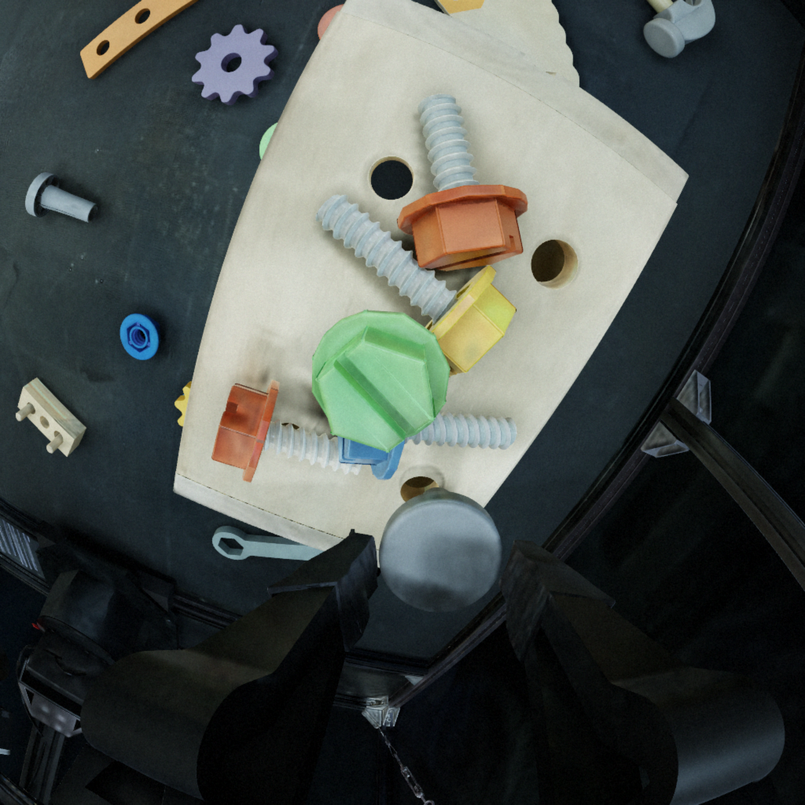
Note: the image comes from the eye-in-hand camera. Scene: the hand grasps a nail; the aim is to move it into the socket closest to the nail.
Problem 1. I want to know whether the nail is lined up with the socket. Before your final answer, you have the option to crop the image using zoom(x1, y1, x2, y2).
zoom(340, 420, 550, 630)
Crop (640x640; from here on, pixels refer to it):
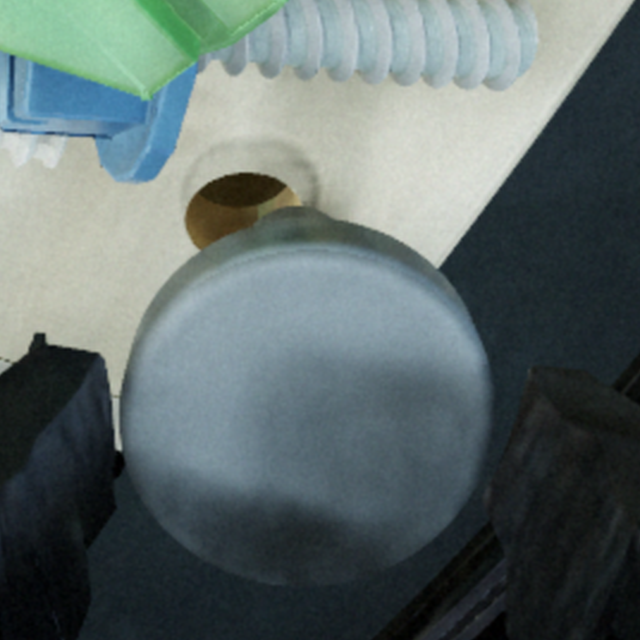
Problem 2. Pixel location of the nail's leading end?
(295, 258)
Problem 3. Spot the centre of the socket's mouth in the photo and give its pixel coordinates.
(244, 219)
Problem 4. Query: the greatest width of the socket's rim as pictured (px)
118 px
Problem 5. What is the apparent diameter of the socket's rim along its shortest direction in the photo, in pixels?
89 px
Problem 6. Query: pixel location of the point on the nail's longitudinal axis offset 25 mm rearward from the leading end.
(300, 320)
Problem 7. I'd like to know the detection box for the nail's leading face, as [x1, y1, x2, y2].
[240, 204, 351, 311]
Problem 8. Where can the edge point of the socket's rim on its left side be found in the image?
(185, 224)
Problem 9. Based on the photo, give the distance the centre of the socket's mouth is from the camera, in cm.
16.3 cm
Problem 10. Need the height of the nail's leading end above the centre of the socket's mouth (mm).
7 mm
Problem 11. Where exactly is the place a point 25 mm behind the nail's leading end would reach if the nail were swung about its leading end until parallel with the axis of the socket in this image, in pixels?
(312, 406)
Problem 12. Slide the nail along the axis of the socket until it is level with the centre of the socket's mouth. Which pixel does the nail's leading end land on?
(291, 222)
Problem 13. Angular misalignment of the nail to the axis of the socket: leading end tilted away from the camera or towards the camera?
away
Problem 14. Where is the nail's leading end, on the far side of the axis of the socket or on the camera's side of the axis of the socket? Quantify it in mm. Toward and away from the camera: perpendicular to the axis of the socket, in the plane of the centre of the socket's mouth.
far side, 1 mm
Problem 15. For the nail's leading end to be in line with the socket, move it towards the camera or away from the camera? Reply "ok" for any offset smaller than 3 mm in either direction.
ok
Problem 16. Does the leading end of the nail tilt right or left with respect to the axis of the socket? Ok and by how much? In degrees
right, 1°
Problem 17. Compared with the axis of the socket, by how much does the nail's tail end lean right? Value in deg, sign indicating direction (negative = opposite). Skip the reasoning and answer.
-1
